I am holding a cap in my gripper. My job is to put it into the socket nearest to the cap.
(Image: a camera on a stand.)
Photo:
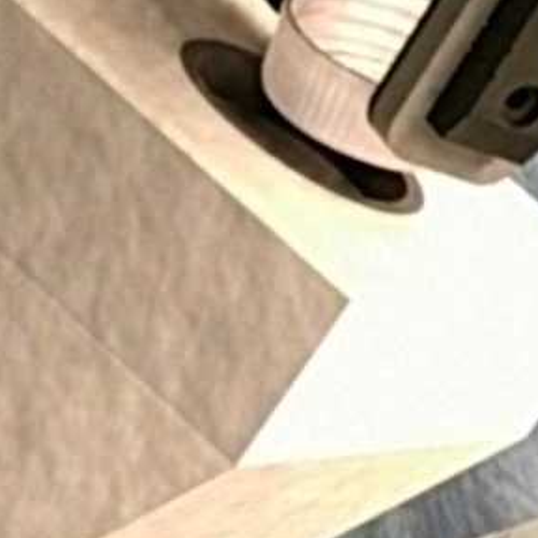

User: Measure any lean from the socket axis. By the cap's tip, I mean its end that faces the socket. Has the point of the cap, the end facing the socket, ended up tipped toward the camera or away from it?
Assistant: Away from it
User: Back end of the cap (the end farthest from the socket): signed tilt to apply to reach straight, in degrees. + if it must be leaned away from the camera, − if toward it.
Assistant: 8.5°
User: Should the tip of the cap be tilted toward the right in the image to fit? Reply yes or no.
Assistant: no
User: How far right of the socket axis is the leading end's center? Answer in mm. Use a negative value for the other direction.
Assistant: 7
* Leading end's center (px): [374, 114]
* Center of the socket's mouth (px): [303, 126]
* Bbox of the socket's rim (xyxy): [197, 50, 407, 202]
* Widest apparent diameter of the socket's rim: 251 px
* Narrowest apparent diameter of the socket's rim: 72 px
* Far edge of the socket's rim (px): [323, 97]
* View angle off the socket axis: 73.1°
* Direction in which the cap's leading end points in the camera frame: [-0.36, 0.85, 0.39]
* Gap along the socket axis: 7 mm
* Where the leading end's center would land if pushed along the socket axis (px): [347, 154]
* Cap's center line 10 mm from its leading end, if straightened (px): [416, 54]
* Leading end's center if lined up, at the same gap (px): [330, 86]
